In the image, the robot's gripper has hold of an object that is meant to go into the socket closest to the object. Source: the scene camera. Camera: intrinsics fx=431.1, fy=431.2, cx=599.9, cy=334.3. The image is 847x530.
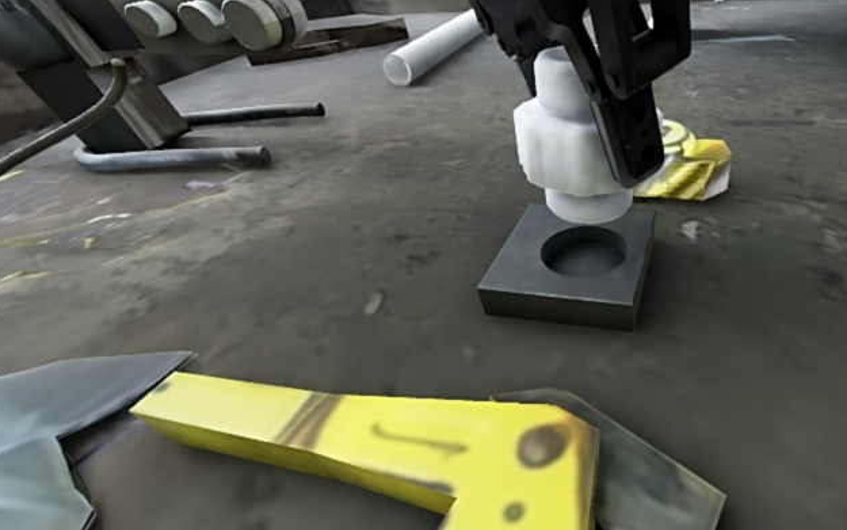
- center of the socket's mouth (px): [583, 249]
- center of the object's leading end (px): [589, 204]
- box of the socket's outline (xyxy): [540, 226, 627, 277]
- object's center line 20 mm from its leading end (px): [588, 165]
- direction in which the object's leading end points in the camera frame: [0.00, 0.73, 0.68]
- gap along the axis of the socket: 17 mm
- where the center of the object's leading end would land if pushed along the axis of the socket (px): [591, 233]
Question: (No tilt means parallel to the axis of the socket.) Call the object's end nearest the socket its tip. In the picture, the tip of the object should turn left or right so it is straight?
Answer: right
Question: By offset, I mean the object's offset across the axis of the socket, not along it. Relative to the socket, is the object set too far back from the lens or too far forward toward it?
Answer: Too far back from the lens, 14 mm.
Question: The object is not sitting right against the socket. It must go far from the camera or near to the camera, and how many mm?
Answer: Near to the camera, by 14 mm.
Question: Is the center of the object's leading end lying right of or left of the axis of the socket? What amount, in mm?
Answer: 4 mm right
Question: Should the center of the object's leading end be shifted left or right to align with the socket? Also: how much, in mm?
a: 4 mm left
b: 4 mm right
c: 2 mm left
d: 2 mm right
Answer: a
